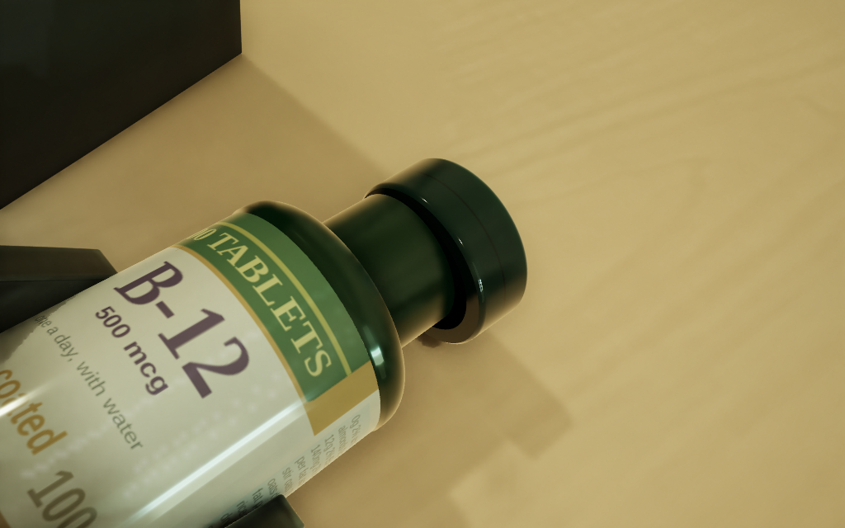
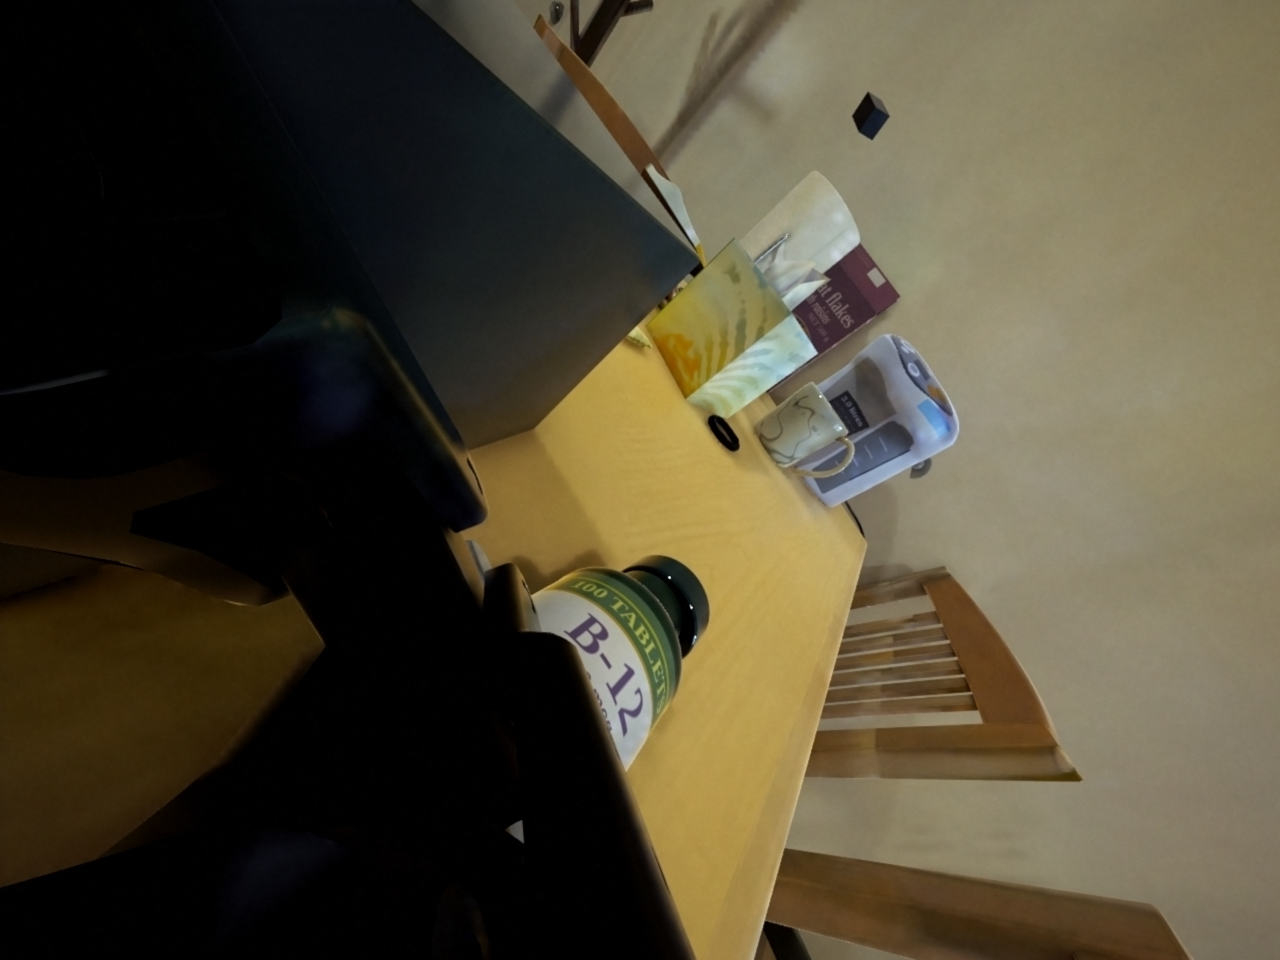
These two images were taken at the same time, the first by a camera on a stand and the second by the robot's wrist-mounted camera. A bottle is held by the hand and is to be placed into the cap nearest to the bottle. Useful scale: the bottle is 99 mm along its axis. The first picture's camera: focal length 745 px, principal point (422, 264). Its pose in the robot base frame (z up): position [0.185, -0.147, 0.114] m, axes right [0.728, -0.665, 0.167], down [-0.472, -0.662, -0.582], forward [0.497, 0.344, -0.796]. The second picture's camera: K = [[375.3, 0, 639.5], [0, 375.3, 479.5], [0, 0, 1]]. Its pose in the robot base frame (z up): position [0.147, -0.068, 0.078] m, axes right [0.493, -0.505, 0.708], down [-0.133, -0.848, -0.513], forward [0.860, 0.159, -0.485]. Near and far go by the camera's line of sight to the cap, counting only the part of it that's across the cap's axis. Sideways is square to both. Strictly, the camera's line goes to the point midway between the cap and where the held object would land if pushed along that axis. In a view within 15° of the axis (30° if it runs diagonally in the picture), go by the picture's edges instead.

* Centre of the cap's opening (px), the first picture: (415, 268)
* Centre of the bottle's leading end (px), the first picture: (403, 258)
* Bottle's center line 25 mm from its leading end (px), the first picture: (311, 317)
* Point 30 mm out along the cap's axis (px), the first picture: (303, 340)
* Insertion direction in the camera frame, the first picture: [0.73, -0.47, 0.50]
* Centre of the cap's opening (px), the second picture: (647, 616)
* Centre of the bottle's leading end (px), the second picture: (644, 610)
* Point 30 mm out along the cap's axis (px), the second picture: (601, 659)
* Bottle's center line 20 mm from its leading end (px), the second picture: (615, 636)
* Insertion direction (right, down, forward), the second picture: [0.49, -0.13, 0.86]
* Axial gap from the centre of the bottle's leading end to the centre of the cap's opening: 1.1 mm
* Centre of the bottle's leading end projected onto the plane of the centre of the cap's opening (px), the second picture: (645, 608)
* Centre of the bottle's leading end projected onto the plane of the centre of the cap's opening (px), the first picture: (407, 256)

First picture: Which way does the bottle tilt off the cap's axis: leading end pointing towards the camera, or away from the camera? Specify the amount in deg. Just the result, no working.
1 degree away
